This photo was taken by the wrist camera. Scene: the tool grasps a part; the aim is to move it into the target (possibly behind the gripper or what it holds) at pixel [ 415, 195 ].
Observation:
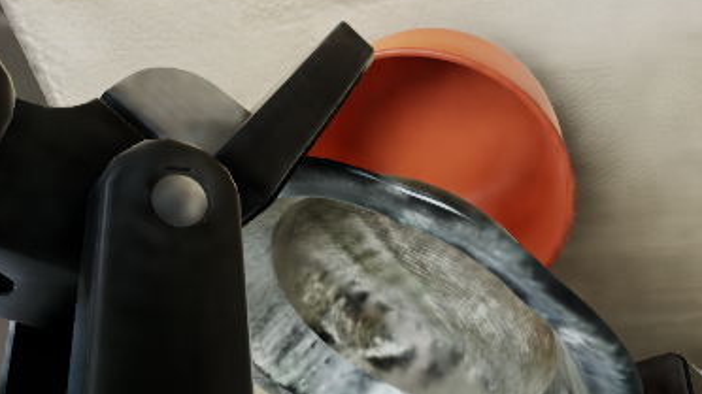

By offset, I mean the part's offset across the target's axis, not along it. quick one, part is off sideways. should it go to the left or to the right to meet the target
to the left

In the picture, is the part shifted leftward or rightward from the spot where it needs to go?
It's shifted rightward.

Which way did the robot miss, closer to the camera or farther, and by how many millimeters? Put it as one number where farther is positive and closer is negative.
+4 mm

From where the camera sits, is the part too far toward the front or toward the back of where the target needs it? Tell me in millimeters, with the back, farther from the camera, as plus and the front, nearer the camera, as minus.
+4 mm

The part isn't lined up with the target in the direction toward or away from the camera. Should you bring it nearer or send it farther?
Nearer

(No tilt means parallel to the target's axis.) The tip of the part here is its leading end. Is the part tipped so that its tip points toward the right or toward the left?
Its tip points toward the right.

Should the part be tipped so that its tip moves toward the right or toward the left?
Its tip should move toward the left.

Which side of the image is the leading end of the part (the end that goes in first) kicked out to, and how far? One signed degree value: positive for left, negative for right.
-8°

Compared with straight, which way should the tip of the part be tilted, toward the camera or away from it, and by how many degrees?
Away from the camera, 15°
